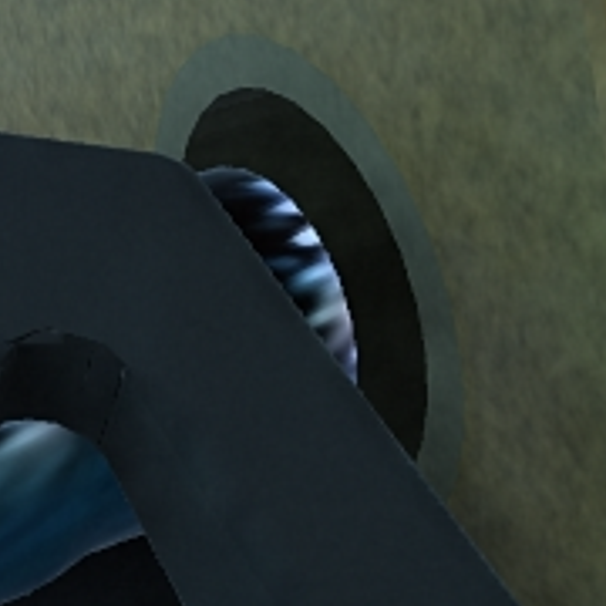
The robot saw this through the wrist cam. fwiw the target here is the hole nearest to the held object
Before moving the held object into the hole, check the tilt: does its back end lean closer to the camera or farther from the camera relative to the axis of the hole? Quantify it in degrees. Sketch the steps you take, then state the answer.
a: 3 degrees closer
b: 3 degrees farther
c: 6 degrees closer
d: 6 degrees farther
Leading end at (263, 319)
10 mm back along its center line: (98, 371)
If it were straight, that would be at (94, 377)
The difference has a component of 4.9 px closer to the camera
At about 8.08 px/mm, that's 4.9 / 8.08 = 0.6 mm
Its back end leans asin(0.6 / 10) = 3° that way, so its leading end points farther from the camera
Answer: a

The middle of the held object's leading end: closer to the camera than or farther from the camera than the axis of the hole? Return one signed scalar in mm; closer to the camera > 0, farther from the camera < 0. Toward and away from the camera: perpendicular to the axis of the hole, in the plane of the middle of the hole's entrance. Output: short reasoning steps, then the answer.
Leading end at (263, 319), hole at (293, 299)
Gap along the axis ≈ 2.0 mm
Pushed straight in, it lands at (294, 308)
Its miss has a component of 1.8 px farther from the camera
Scale that way ≈ 9.36 px/mm
Offset = 1.8 / 9.36 = 0.2 mm
Answer: -0.2

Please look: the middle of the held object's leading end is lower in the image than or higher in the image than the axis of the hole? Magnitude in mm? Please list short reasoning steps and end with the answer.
Leading end at (263, 319), hole at (293, 299)
Gap along the axis ≈ 2.0 mm
Pushed straight in, it lands at (294, 308)
Its miss has a component of 8.4 px down in the image
Scale that way ≈ 19.3 px/mm
Offset = 8.4 / 19.3 = 0.4 mm
Answer: 0.4 mm lower
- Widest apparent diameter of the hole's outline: 439 px
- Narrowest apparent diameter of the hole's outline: 213 px
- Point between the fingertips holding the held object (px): (3, 294)
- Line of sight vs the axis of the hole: 61 degrees
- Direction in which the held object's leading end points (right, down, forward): [0.84, -0.23, 0.49]
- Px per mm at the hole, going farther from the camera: 9.4
